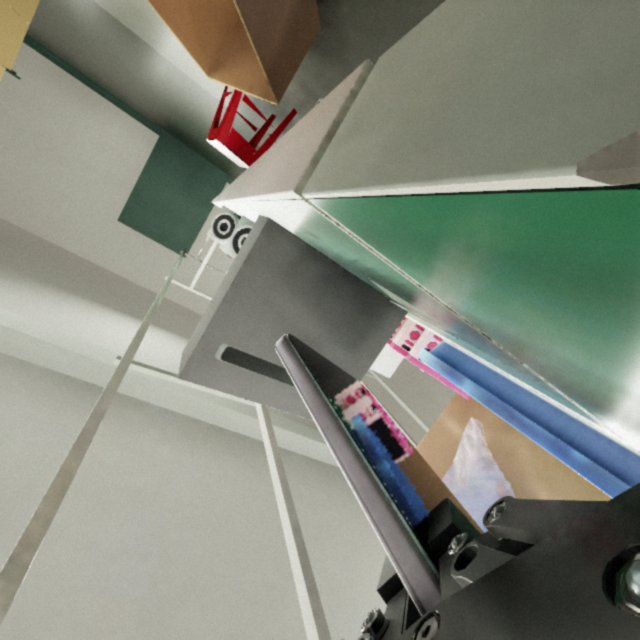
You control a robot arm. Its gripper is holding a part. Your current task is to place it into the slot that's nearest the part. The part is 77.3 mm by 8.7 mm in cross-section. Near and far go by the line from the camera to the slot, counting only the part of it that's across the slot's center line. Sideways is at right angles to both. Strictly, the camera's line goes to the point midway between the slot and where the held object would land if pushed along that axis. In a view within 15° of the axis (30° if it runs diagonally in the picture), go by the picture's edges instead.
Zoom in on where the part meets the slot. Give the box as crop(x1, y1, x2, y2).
crop(150, 250, 480, 580)
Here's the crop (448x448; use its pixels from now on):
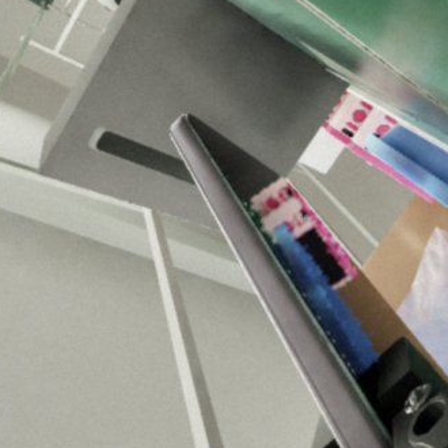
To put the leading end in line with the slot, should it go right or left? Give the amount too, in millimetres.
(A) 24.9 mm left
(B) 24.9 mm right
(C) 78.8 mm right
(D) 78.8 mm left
A
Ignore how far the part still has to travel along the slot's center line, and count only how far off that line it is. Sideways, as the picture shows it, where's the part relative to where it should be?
Too far right
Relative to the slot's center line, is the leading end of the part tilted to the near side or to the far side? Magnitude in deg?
near side, 12°
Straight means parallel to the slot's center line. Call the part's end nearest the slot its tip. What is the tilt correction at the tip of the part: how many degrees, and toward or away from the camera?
12° away from the camera
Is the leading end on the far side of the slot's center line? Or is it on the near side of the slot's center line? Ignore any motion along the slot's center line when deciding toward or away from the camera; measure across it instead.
near side
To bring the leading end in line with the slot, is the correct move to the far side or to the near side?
far side
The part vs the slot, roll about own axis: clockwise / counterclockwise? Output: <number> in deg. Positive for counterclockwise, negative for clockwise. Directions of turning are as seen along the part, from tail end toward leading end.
-11
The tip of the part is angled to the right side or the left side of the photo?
It is angled to the left side.
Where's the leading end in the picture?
(234, 155)
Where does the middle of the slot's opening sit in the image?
(176, 168)
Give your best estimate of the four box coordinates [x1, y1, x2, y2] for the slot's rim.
[93, 129, 244, 199]
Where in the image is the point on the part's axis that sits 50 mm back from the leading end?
(306, 255)
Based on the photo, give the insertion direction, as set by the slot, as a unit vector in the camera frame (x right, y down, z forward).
[-0.34, -0.36, 0.87]
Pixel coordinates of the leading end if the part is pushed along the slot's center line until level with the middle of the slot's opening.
(212, 123)
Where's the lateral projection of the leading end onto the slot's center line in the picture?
(192, 207)
